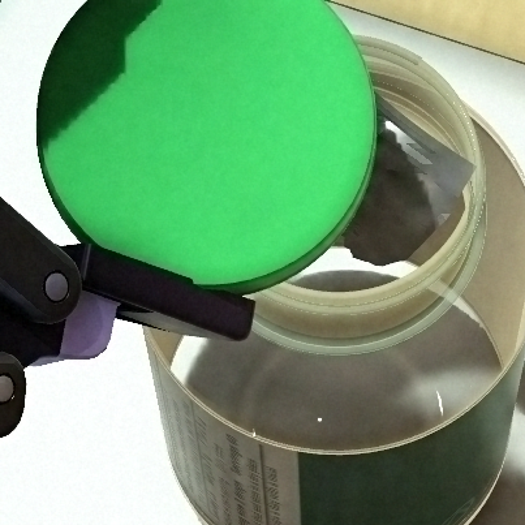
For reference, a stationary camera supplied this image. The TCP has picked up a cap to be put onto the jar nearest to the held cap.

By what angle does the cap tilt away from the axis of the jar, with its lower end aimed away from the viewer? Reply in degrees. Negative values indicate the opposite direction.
14
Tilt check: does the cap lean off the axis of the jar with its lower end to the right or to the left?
left
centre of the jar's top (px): [337, 163]
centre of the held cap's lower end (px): [207, 130]
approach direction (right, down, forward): [-0.06, 0.30, 0.95]
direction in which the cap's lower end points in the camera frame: [-0.10, 0.06, 0.99]
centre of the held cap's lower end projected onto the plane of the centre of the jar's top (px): [210, 162]
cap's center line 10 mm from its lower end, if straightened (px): [204, 108]
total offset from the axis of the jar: 2.29 cm
